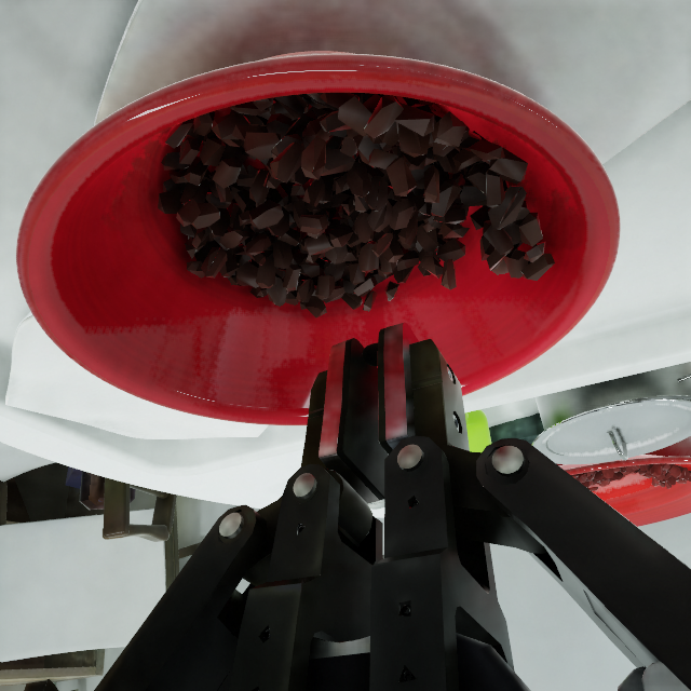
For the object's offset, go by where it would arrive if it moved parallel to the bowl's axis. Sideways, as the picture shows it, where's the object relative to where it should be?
Too far right

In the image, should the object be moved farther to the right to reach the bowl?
No

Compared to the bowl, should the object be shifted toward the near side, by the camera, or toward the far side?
Toward the far side, 11.7 mm.

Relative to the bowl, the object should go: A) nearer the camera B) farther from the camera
B

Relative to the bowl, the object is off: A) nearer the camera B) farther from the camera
A
